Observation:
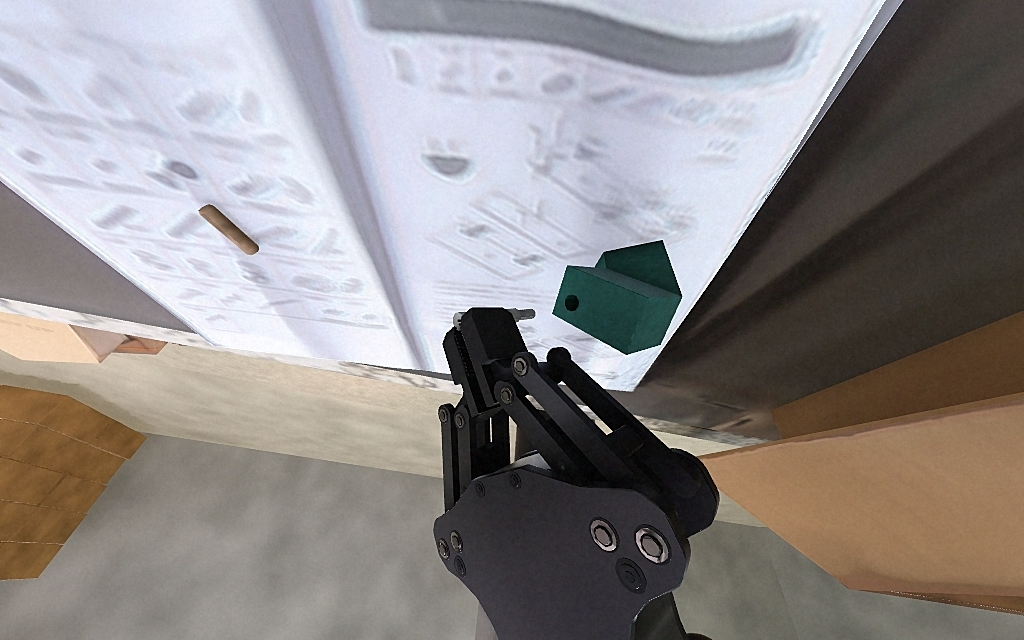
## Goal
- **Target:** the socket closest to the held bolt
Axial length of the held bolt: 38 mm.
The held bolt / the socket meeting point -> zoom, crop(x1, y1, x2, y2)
crop(480, 260, 590, 370)
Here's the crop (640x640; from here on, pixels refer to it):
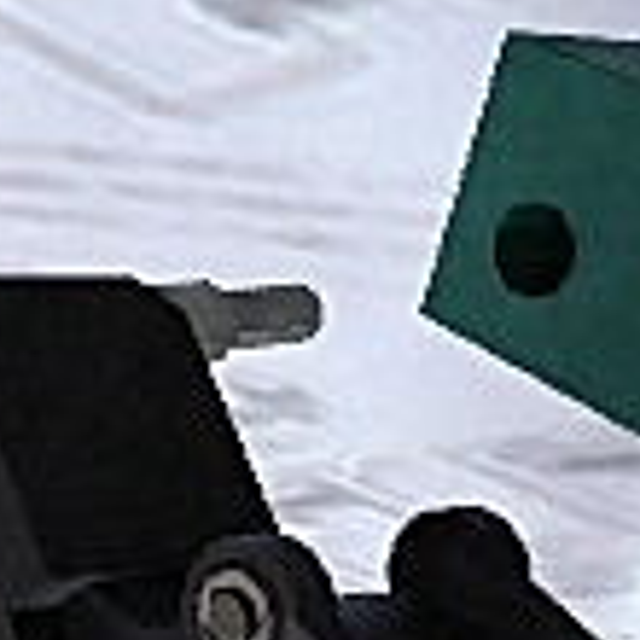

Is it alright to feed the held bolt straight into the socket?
No. Shift the held bolt 3.7 mm toward the top of the picture and 8.3 mm to the near side. Then push it straight in.
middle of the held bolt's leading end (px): (301, 313)
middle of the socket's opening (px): (533, 249)
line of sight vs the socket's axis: 36°
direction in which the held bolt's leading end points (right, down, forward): [0.70, -0.08, 0.71]
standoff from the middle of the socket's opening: 17.4 mm
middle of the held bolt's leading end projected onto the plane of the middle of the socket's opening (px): (450, 301)
